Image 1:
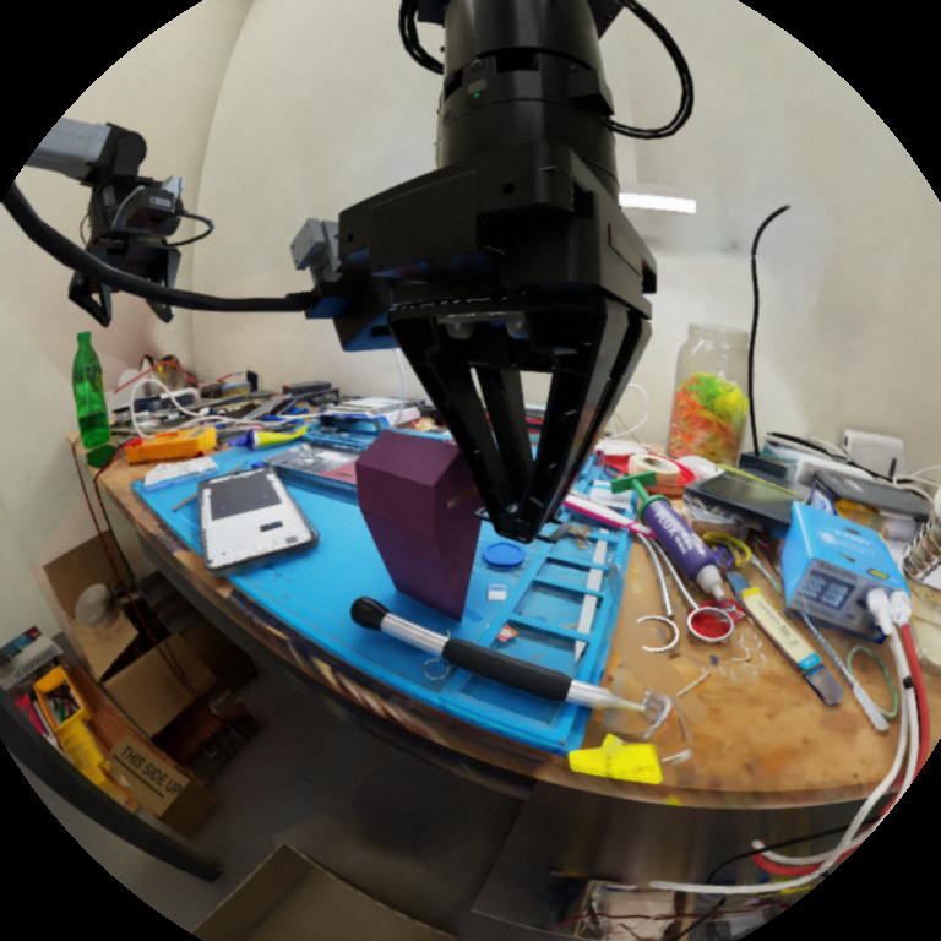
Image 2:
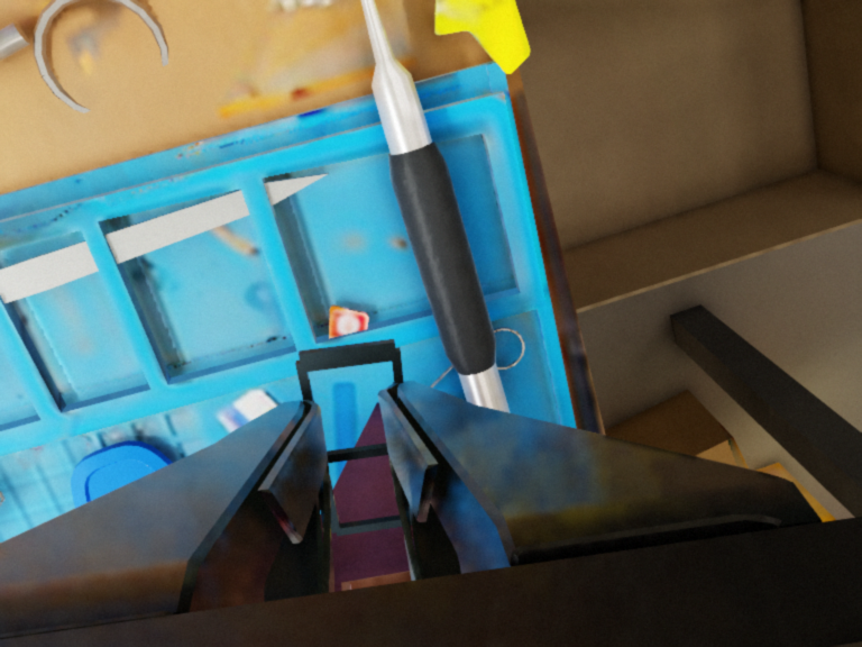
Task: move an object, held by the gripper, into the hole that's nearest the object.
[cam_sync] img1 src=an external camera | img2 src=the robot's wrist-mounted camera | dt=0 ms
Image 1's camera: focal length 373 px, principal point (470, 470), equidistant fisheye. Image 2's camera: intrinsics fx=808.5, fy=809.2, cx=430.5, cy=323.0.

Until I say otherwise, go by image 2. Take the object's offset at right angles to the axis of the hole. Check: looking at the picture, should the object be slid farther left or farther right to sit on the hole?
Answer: Farther right
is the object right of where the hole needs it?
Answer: no
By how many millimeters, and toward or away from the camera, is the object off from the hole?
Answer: 4 mm away from the camera.
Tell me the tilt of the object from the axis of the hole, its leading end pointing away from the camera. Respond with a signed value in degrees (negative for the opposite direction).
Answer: -0.4
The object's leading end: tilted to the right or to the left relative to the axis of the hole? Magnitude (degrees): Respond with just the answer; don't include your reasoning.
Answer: Left, 1.0°
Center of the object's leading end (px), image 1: (483, 508)
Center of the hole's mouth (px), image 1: (462, 497)
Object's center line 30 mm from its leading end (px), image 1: (556, 531)
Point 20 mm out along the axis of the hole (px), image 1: (508, 510)
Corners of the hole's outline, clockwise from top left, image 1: (449, 501), (474, 487), (474, 493), (449, 507)
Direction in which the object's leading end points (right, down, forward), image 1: [-0.82, -0.22, 0.53]
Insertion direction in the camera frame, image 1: [-0.83, -0.21, 0.52]
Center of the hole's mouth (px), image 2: (399, 578)
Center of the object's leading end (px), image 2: (375, 528)
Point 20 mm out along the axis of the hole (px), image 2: (382, 475)
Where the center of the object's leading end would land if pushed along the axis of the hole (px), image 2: (381, 567)
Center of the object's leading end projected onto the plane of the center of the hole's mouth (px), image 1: (466, 503)
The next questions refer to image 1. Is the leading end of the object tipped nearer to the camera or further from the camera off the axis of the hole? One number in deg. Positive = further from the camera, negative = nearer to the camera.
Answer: 0.7
